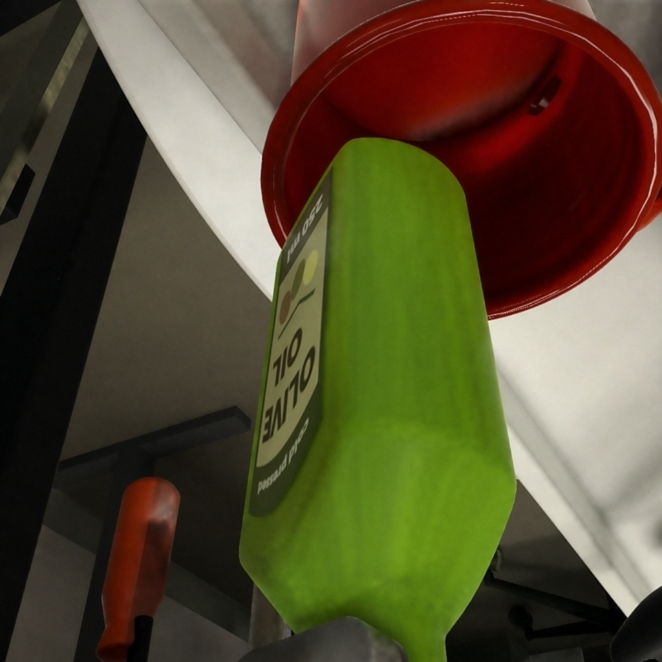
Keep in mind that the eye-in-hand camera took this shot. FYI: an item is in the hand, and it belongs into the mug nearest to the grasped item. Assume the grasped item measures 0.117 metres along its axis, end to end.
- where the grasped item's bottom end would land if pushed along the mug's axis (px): (365, 188)
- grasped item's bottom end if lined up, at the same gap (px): (462, 233)
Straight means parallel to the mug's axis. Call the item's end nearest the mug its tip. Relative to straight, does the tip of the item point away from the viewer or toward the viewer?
away
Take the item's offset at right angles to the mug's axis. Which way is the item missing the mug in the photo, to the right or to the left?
It's missing it to the left.
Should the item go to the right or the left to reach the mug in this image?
The right
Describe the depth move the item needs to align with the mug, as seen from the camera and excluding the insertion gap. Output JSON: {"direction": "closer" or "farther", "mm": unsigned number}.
{"direction": "farther", "mm": 4.8}
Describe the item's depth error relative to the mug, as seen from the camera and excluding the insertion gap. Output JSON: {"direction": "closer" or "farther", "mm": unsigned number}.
{"direction": "closer", "mm": 4.8}
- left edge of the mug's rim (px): (280, 215)
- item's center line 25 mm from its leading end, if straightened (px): (370, 311)
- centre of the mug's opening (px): (456, 195)
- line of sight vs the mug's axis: 39.5°
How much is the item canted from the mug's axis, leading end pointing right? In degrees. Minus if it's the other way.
0.1
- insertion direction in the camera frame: [0.01, -0.75, 0.66]
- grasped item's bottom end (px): (366, 226)
